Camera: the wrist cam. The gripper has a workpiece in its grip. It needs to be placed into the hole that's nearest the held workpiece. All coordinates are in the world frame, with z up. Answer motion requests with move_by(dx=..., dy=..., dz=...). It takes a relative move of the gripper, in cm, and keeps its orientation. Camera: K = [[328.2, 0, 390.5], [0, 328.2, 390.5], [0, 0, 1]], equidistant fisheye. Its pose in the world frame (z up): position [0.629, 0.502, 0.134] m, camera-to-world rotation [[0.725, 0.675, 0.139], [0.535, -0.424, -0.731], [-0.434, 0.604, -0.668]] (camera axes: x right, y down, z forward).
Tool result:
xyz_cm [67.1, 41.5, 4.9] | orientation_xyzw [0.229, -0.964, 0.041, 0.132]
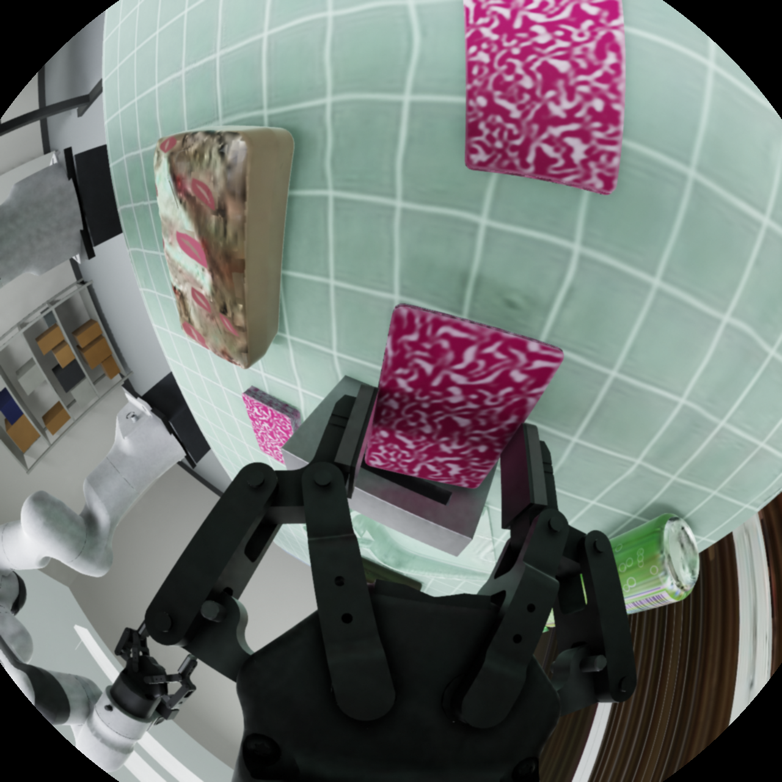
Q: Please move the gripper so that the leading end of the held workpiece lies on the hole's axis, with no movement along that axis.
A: move_by(dx=-1.1, dy=-0.7, dz=0.3)
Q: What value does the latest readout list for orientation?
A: [0.229, -0.964, 0.041, 0.132]
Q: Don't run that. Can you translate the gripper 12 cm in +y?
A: move_by(dx=0.0, dy=12.0, dz=0.0)
